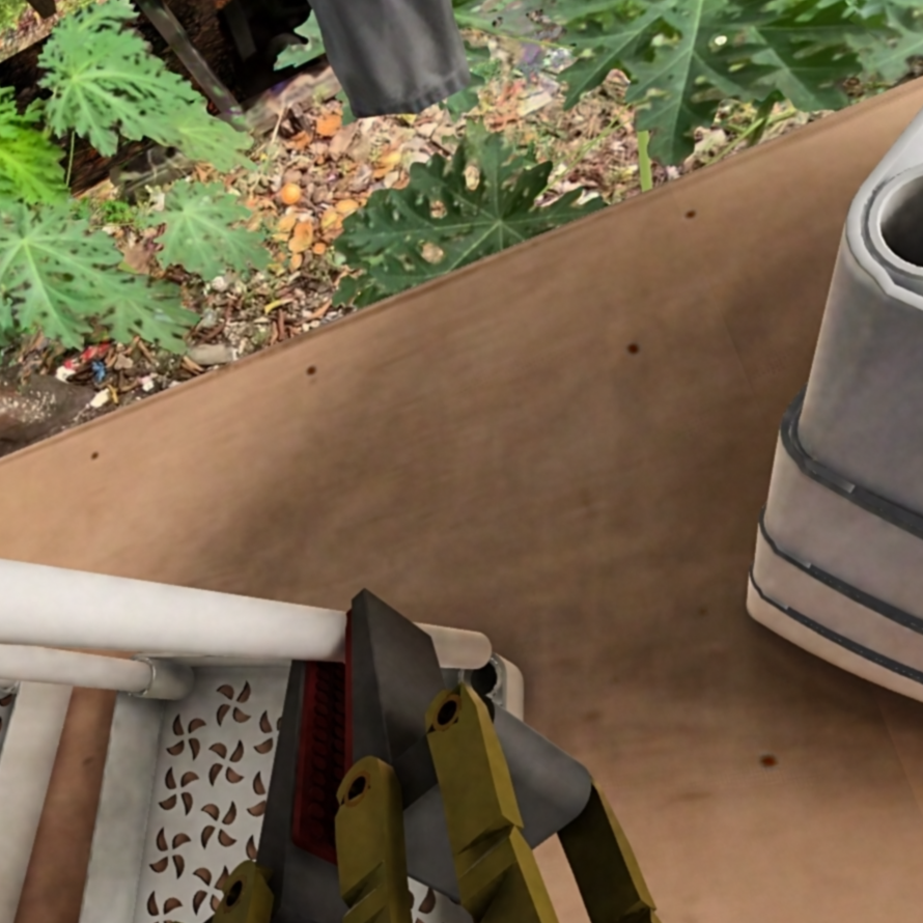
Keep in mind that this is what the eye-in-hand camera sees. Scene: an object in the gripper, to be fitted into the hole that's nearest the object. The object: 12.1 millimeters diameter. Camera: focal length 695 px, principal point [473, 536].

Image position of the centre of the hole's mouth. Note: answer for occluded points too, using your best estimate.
[479, 677]
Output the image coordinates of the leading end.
[475, 650]
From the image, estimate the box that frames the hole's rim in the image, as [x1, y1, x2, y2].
[462, 659, 496, 695]
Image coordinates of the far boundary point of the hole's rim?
[463, 672]
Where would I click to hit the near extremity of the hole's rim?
[495, 683]
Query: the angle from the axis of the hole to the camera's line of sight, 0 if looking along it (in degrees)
18 degrees
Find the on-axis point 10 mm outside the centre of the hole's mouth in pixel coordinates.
[470, 675]
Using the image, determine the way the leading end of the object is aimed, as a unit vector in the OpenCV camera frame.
[0.46, 0.19, 0.87]
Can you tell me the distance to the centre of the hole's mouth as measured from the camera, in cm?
24.8 cm
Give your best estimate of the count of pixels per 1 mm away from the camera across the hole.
2.7
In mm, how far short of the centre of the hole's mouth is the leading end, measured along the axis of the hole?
13.8 mm
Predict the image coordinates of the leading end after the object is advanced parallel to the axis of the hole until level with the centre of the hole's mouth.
[487, 655]
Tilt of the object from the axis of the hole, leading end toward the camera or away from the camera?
toward
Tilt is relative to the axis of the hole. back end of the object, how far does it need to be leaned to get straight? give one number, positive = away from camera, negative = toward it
-8°
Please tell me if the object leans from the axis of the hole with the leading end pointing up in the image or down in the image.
up
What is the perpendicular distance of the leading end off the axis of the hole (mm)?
8.2 mm
